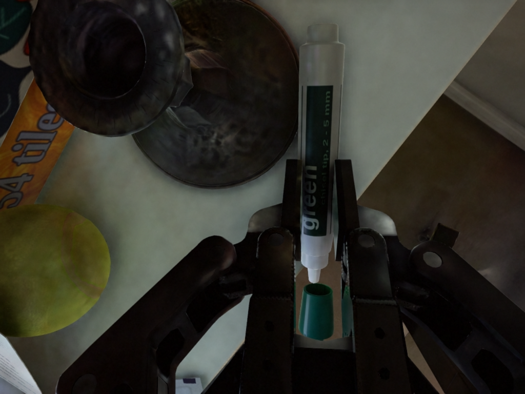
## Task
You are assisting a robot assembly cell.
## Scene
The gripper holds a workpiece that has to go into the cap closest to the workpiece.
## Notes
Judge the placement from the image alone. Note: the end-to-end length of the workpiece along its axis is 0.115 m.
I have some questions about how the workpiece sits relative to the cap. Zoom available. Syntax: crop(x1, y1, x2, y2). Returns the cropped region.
crop(270, 210, 370, 310)
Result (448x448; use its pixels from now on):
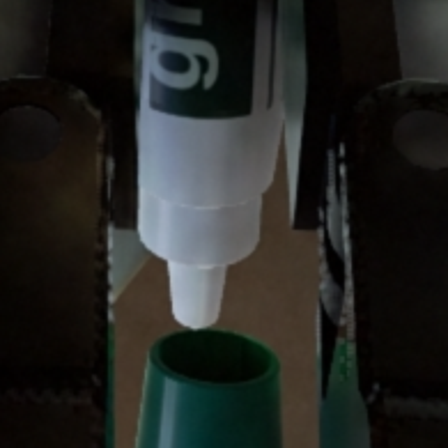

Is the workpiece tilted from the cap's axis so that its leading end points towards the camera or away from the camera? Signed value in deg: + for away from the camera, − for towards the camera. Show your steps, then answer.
If it were straight, the workpiece would be seen about 65° from end-on
It's seen about 54° from end-on
Its rear end leans 65 - 54 = 11° towards the camera, so its leading end points away from the camera
Answer: 11

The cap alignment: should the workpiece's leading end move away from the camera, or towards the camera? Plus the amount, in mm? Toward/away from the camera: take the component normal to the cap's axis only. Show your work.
Leading end at [195, 329], cap at [214, 355]
Gap along the axis ≈ 5.5 mm
Pushed straight in, it lands at [193, 374]
Its miss has a component of 20.7 px towards the camera
Scale that way ≈ 4.07 px/mm
Offset = 20.7 / 4.07 = 5.1 mm
Answer: Away, 5.1 mm
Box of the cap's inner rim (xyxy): [157, 330, 271, 383]
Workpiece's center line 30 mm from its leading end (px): [204, 88]
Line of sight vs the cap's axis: 64°
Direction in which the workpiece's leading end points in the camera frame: [0.03, 0.93, 0.36]
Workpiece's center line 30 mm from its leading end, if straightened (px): [207, 70]
